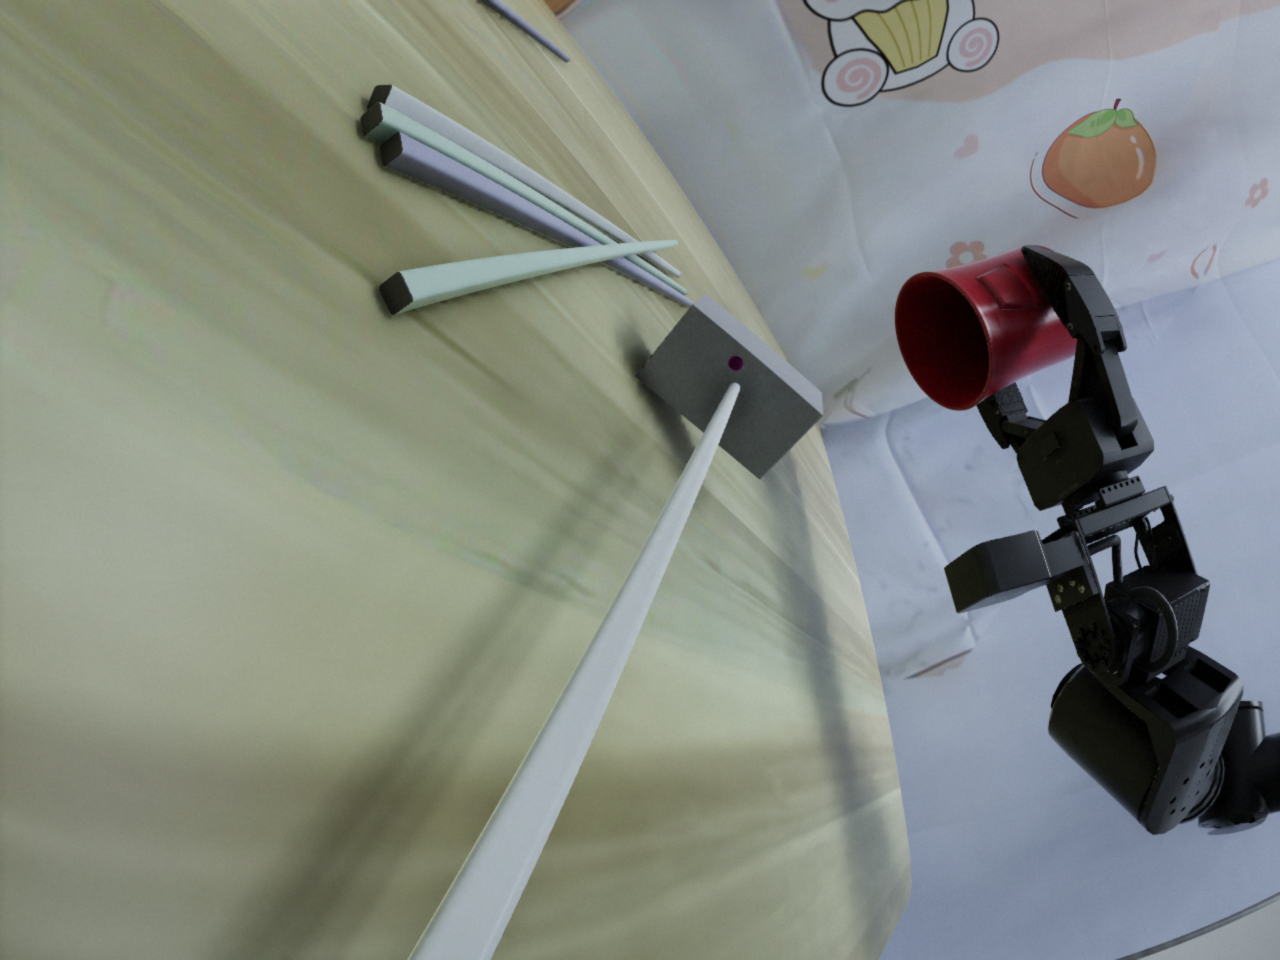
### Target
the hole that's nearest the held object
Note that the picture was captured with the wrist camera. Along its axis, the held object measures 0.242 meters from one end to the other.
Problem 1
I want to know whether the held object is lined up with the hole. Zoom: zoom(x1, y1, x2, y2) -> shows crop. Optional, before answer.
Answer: zoom(690, 340, 790, 440)
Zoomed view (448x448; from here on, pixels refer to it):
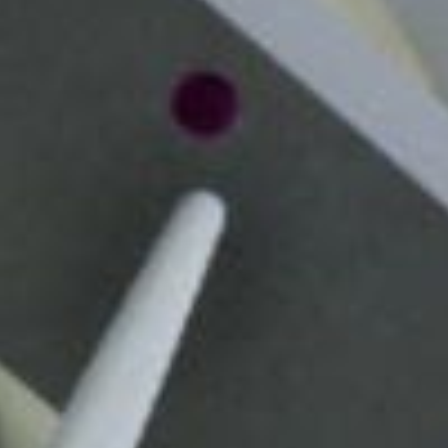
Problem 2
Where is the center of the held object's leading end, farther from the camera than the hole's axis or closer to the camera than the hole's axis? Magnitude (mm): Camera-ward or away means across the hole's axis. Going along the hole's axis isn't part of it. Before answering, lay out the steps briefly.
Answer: Leading end at (201, 211), hole at (204, 104)
Gap along the axis ≈ 6.1 mm
Pushed straight in, it lands at (209, 191)
Its miss has a component of 78.0 px farther from the camera
Scale that way ≈ 11.3 px/mm
Offset = 78.0 / 11.3 = 6.9 mm
So: farther, 6.9 mm
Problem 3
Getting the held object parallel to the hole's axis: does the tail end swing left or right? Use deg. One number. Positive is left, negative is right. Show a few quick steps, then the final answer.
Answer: Leading end at (201, 211)
50 mm back along its center line: (106, 414)
If it were straight, that would be at (119, 420)
The difference has a component of 14.3 px left
At about 15.13 px/mm, that's 14.3 / 15.13 = 0.9 mm
Its tail end leans asin(0.9 / 50) = 1° that way, so its leading end points right
So: -1
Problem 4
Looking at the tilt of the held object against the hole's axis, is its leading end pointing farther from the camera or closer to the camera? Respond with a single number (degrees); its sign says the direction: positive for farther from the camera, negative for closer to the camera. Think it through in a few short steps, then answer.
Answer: Leading end at (201, 211)
50 mm back along its center line: (106, 414)
If it were straight, that would be at (119, 420)
The difference has a component of 0.2 px farther from the camera
At about 14.03 px/mm, that's 0.2 / 14.03 = 0.0 mm
Its tail end leans asin(0.0 / 50) = 0° that way
So: 0
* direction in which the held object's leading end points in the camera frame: [0.27, -0.41, 0.87]
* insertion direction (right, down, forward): [0.25, -0.41, 0.87]
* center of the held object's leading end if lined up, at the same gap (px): (196, 122)
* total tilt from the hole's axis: 1 degree
